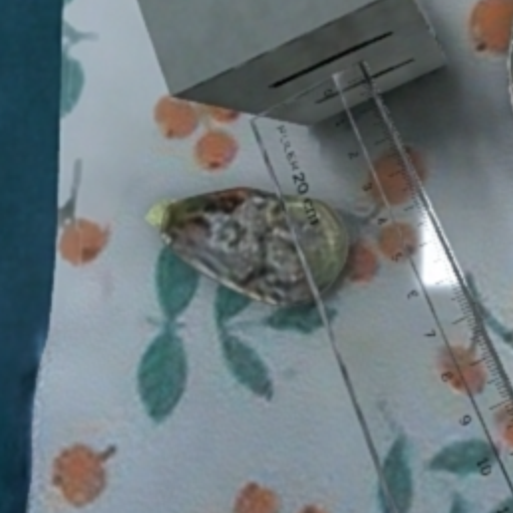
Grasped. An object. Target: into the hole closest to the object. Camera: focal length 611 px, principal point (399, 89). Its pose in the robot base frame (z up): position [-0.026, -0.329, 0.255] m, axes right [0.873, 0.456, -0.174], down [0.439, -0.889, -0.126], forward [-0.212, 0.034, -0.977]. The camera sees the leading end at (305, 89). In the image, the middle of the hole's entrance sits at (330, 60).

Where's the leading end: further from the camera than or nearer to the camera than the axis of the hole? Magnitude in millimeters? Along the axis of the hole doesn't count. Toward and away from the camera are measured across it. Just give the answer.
Nearer, 5.0 mm

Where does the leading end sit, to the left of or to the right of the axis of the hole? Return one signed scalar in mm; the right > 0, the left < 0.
-9.8

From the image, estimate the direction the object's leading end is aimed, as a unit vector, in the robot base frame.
[-0.80, 0.57, -0.20]

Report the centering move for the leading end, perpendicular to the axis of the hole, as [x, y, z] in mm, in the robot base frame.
[5.4, 6.5, -7.1]

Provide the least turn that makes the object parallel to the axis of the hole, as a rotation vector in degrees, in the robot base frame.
[7, 9, -4]

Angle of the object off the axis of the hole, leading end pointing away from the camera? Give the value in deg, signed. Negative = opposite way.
12

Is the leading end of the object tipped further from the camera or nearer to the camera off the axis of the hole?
Further

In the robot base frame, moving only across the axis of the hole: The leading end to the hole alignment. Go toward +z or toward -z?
-z
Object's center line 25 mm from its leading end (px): (336, 165)
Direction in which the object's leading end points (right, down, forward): [-0.40, -0.83, 0.38]
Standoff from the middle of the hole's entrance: 6.8 mm
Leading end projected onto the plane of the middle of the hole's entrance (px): (297, 67)
